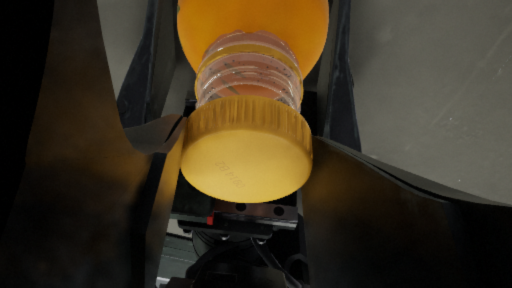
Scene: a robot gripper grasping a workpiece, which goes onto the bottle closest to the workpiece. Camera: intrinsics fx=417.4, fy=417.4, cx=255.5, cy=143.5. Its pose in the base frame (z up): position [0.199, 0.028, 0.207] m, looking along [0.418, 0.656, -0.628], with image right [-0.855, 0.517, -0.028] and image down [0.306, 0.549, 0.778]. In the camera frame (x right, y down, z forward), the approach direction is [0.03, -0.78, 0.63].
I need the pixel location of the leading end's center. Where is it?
(247, 139)
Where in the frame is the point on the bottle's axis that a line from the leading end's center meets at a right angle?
(245, 149)
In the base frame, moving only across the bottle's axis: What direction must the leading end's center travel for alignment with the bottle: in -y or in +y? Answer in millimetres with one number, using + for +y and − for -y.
4.2
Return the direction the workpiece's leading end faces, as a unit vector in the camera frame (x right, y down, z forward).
[0.02, -0.79, 0.62]
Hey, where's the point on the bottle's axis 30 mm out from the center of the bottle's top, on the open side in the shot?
(243, 191)
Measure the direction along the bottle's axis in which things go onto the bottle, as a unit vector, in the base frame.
[0.00, 0.00, -1.00]
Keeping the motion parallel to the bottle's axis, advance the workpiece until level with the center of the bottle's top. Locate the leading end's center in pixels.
(248, 107)
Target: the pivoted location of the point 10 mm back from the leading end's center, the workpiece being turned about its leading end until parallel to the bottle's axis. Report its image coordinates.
(245, 165)
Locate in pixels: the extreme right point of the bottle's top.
(297, 120)
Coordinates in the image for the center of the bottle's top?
(247, 118)
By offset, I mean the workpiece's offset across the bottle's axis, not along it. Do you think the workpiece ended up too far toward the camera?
Yes
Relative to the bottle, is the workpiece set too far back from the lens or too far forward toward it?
Too far forward toward the lens, 5.2 mm.
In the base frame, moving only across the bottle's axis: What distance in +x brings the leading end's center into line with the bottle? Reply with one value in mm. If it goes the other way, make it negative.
3.1
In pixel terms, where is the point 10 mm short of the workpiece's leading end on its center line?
(245, 165)
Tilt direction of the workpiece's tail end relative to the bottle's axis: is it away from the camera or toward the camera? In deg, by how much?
Away, 1°
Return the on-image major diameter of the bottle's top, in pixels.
100 px
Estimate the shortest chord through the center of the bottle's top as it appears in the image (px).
67 px
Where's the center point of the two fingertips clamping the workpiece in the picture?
(253, 121)
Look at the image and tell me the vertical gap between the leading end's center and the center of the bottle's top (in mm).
14.1 mm
